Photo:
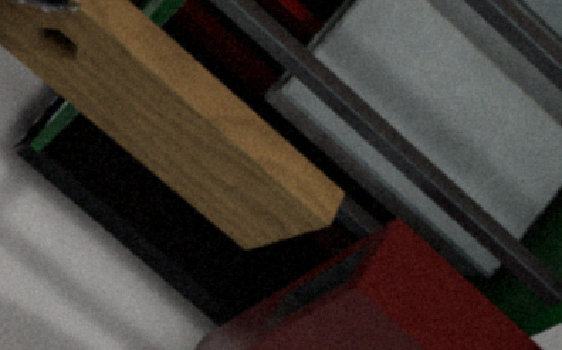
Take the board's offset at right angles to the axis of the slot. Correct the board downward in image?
Yes
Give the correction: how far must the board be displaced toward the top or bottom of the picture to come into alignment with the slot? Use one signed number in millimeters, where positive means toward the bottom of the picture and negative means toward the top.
+6.6 mm
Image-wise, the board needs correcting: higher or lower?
Lower
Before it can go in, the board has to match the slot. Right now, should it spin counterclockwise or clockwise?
counterclockwise
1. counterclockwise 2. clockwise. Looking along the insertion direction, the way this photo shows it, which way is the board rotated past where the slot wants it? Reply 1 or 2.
2
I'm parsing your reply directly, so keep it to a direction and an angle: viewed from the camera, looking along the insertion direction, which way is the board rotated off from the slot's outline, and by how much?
clockwise 6°
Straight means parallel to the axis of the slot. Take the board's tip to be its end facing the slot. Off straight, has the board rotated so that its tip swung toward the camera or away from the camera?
Away from the camera
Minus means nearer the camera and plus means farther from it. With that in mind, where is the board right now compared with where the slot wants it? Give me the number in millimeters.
-10.7 mm
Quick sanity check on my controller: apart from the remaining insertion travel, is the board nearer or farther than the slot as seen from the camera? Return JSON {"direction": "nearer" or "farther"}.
{"direction": "nearer"}
